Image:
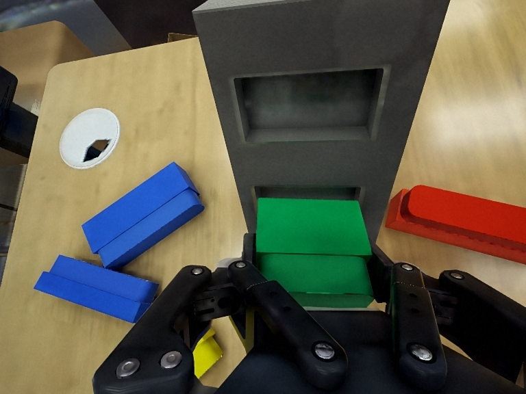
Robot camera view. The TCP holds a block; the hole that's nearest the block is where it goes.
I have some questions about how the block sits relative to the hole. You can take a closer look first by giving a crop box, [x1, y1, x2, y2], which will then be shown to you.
[220, 120, 440, 340]
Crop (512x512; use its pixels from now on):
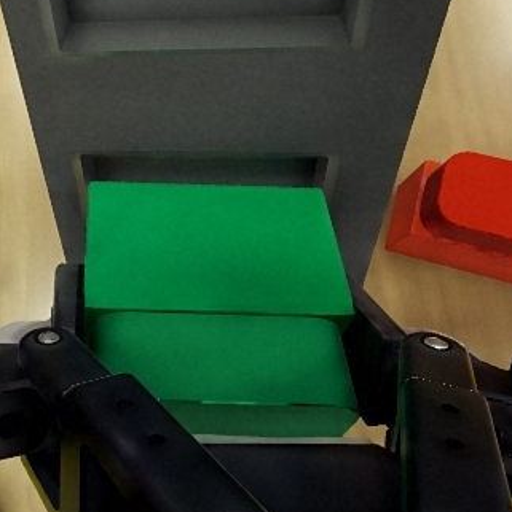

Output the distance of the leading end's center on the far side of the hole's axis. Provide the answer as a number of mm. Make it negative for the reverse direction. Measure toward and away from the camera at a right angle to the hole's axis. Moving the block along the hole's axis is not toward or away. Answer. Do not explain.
0.3

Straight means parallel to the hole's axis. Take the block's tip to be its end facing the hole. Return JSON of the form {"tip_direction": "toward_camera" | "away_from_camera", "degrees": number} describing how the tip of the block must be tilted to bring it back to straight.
{"tip_direction": "away_from_camera", "degrees": 5}

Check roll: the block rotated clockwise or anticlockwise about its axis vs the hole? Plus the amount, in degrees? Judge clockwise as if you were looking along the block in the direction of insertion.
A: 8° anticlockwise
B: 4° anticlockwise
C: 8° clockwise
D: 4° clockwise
C

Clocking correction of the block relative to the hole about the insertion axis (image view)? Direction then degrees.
CCW 8 deg

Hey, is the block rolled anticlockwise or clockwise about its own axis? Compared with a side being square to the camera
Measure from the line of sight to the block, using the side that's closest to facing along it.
clockwise

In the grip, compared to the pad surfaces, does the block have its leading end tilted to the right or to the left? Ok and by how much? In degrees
right, 1°

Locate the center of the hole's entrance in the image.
(200, 199)

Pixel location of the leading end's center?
(197, 218)

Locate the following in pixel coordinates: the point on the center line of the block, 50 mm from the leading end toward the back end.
(214, 390)

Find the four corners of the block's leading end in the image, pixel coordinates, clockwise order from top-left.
(88, 180), (323, 187), (293, 252), (87, 245)

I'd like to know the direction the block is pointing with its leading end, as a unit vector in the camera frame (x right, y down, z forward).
[0.02, -0.76, 0.64]

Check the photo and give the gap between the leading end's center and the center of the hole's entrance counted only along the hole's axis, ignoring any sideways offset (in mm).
7.1 mm

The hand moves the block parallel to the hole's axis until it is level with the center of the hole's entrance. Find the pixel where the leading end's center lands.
(198, 200)

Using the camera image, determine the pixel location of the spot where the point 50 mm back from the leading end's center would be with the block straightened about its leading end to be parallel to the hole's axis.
(191, 381)
